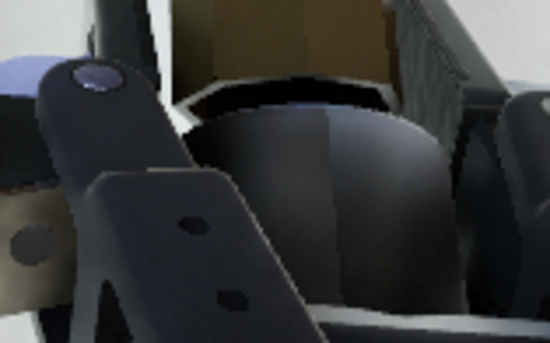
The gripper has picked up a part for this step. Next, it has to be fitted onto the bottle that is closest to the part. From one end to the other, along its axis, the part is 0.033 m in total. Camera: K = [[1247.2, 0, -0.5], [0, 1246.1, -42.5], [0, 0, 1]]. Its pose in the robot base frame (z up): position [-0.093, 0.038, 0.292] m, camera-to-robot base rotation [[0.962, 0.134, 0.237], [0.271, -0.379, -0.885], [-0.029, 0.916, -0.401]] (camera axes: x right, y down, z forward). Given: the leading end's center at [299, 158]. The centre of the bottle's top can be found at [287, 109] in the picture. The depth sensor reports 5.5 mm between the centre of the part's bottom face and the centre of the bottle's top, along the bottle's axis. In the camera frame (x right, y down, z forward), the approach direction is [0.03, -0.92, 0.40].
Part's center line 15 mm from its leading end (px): [308, 292]
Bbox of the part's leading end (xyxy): [159, 97, 446, 209]
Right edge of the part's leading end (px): [446, 154]
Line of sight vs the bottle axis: 73°
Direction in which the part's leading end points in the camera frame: [0.07, -0.85, 0.53]
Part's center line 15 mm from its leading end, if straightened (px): [309, 297]
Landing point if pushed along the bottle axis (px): [296, 110]
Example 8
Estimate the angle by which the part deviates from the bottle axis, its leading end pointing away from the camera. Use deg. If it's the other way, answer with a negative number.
9
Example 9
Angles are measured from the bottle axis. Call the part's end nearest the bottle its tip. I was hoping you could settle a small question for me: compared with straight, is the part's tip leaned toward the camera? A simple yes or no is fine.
No
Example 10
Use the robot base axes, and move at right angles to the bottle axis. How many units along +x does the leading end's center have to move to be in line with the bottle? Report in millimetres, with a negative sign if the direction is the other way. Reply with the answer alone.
-1.0
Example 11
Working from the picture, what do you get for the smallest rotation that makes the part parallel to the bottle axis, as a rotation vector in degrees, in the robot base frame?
[7, 4, 0]
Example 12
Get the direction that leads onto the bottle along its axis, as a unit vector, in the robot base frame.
[0.00, 0.00, -1.00]
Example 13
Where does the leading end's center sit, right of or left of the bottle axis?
Right
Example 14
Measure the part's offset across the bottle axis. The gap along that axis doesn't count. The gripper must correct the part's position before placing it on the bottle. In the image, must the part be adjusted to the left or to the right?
To the left
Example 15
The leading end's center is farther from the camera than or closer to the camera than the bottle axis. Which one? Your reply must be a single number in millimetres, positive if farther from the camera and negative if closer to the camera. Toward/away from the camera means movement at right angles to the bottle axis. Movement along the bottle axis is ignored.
0.4
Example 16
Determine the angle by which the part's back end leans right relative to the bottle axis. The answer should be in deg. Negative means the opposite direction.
0
